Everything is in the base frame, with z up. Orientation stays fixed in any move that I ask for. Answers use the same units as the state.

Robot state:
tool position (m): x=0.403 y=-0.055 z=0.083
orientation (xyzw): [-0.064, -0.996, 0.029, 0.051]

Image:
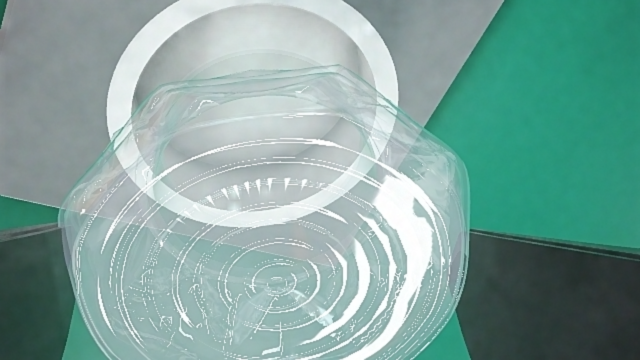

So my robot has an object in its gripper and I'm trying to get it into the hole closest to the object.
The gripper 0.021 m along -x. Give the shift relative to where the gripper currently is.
x=-0.021 y=0.000 z=0.000
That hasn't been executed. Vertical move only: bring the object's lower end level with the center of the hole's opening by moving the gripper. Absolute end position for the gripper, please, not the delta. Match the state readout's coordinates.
x=0.403 y=-0.055 z=0.080
